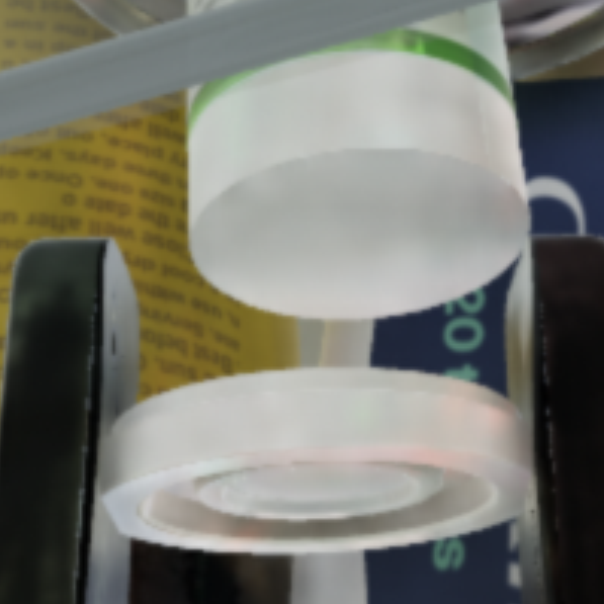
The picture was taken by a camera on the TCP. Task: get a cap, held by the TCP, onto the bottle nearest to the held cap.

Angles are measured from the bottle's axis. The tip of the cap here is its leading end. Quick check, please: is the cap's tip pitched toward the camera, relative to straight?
Yes
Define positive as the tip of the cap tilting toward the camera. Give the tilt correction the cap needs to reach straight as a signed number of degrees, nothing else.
-8.2
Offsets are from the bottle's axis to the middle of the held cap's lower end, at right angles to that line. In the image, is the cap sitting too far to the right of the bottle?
No
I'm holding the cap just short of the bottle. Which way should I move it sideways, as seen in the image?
Right.
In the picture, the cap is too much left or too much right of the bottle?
Too much left
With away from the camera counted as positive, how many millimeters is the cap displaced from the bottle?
-2.3 mm
